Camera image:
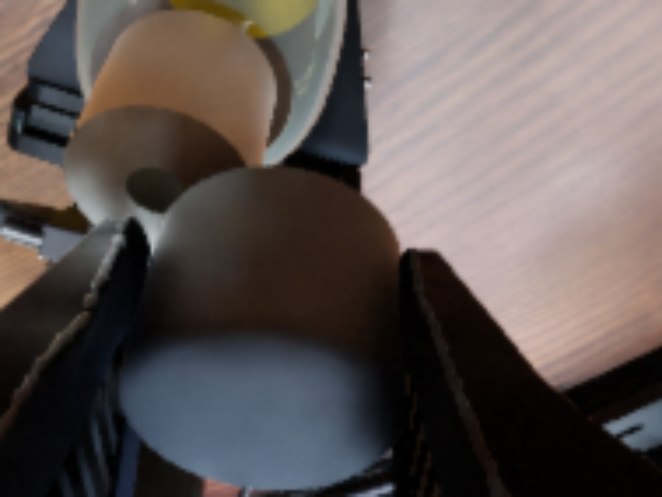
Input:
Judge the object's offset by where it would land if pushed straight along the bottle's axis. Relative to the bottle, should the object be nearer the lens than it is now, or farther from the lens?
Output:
Nearer
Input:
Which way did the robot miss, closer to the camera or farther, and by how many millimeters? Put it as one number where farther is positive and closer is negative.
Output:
+3.9 mm
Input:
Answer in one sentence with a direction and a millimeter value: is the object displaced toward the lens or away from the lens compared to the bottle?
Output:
It is displaced 3.9 mm away from the lens.
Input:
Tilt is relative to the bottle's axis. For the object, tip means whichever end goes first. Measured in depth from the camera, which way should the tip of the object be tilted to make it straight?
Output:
Toward the camera
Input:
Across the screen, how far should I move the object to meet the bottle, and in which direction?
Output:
17.8 mm to the left
